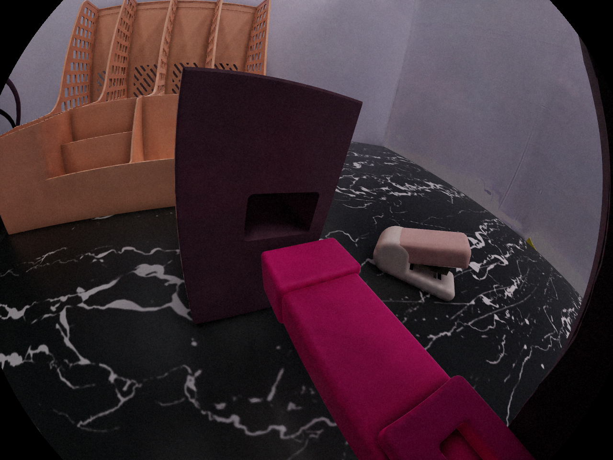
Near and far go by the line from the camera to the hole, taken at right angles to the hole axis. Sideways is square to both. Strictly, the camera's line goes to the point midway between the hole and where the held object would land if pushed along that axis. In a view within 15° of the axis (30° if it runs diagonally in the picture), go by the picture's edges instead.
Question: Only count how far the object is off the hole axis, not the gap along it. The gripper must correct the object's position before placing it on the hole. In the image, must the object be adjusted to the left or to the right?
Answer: To the right
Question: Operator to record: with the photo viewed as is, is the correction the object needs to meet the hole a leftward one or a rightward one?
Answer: Rightward
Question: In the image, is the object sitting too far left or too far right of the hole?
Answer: Left
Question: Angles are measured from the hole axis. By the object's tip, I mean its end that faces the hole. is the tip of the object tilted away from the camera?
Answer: yes
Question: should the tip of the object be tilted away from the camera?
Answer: no
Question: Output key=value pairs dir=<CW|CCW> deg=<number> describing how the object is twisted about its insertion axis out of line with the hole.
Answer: dir=CCW deg=9
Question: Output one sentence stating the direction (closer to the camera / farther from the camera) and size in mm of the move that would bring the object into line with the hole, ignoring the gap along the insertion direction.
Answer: Move it 2.2 mm closer to the camera.
